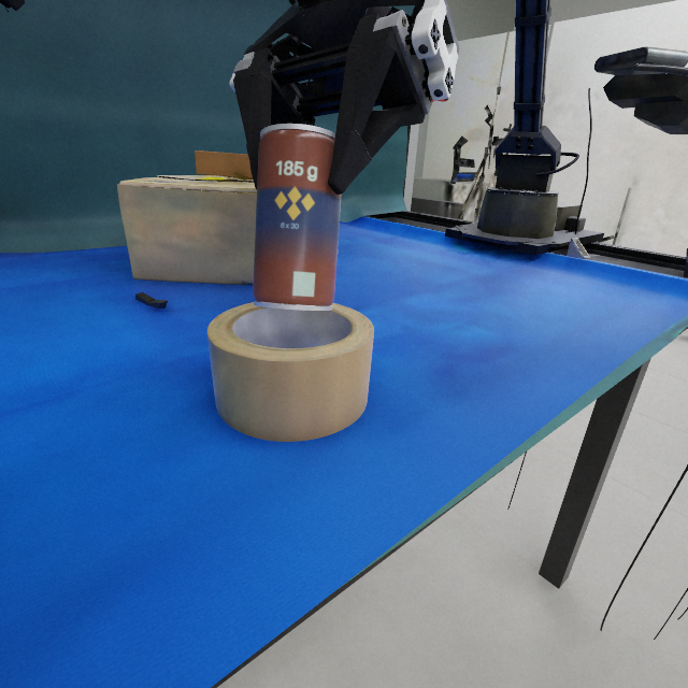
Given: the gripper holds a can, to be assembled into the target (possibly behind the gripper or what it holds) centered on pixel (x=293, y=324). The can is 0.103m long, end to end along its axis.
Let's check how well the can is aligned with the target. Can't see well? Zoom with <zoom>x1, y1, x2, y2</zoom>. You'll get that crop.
<zoom>90, 100, 420, 430</zoom>
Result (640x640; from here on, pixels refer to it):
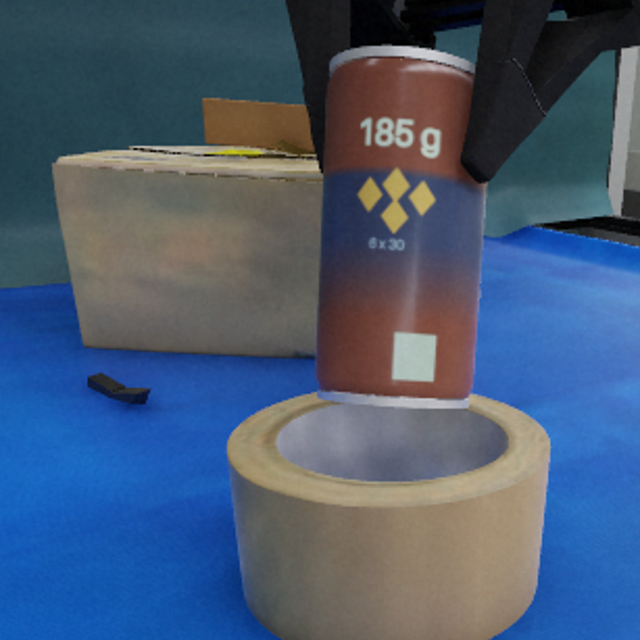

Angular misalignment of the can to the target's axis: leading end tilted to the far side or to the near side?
Near side

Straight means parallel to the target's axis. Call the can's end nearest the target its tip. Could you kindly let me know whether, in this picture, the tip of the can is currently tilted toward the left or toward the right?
The tip is tilted toward the left.

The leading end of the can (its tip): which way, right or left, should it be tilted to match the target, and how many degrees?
Right, 3°
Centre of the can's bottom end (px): (393, 401)
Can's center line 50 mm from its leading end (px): (402, 247)
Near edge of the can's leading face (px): (395, 406)
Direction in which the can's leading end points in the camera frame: [-0.07, 0.99, 0.14]
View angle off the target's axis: 68 deg
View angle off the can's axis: 87 deg
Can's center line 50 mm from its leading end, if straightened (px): (393, 248)
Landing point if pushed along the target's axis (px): (394, 435)
